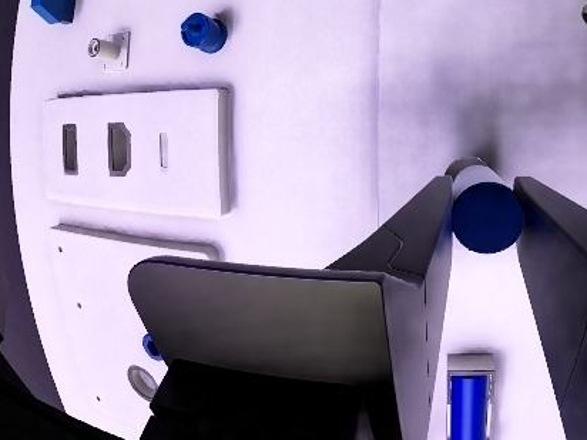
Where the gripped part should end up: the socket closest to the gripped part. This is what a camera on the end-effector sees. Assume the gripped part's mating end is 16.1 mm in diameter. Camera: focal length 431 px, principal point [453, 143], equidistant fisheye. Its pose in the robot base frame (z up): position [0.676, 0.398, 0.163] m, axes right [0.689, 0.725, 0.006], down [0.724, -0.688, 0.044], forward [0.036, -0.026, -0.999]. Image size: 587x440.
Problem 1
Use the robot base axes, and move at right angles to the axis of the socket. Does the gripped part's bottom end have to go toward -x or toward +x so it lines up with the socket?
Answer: -x

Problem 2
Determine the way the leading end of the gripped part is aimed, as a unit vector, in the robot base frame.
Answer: [0.02, -0.01, -1.00]

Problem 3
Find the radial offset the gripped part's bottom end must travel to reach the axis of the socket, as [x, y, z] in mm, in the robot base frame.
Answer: [-3.4, -0.4, 0.0]

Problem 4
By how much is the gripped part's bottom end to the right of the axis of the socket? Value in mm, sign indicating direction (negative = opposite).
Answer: 2.6

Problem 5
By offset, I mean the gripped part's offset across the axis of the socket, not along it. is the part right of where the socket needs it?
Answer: yes

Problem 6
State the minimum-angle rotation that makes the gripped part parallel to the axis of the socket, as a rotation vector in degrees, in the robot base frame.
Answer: [0, 1, 0]

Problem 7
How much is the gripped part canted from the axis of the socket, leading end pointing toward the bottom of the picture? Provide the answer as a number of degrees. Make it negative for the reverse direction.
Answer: 1

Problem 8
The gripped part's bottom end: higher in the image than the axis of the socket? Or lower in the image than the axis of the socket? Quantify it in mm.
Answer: lower, 2.2 mm
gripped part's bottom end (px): [477, 189]
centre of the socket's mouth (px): [468, 181]
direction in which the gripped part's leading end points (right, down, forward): [0.01, -0.02, 1.00]
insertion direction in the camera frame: [-0.01, -0.04, 1.00]
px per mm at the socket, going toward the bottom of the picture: 3.0
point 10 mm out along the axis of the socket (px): [470, 185]

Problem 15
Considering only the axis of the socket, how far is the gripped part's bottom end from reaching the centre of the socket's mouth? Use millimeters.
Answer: Hard to tell when looking along the axis: about 0 to 12 mm. A look from the side would settle it.
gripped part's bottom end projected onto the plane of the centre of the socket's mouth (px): [476, 188]
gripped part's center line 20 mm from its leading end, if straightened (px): [481, 200]
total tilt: 1°
